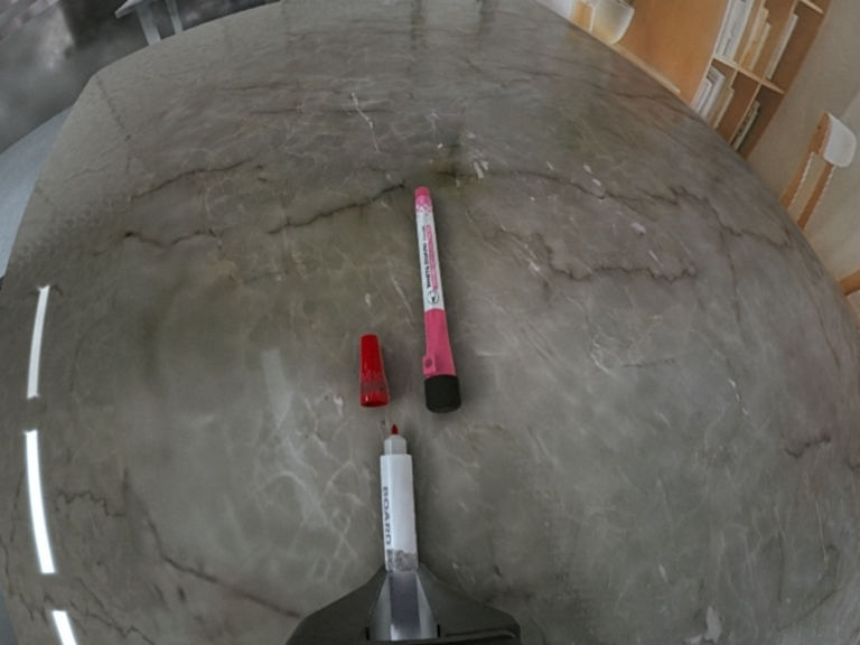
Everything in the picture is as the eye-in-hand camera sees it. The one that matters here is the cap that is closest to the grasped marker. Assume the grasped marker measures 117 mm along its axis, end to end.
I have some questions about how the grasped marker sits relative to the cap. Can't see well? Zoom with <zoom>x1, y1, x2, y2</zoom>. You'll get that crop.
<zoom>330, 380, 450, 500</zoom>
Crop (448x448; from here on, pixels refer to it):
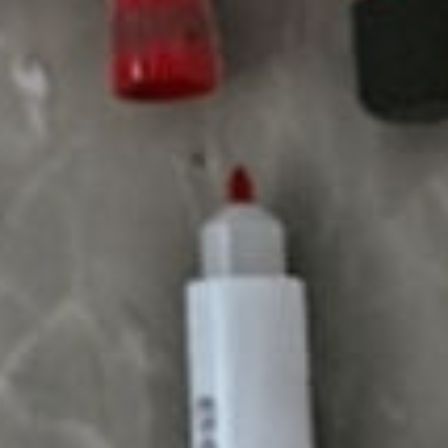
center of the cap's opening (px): (166, 90)
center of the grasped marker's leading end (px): (239, 164)
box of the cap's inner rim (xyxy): [116, 76, 216, 103]
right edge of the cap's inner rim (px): (217, 85)
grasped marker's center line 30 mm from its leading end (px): (250, 404)
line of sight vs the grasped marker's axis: 78 degrees
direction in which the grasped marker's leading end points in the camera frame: [-0.07, -0.89, 0.45]
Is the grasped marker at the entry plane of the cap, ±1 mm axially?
no
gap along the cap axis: 10.0 mm
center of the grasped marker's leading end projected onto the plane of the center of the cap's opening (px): (230, 87)
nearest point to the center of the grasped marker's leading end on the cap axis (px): (174, 168)
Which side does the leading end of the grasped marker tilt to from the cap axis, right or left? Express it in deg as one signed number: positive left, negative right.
-4
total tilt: 4 degrees
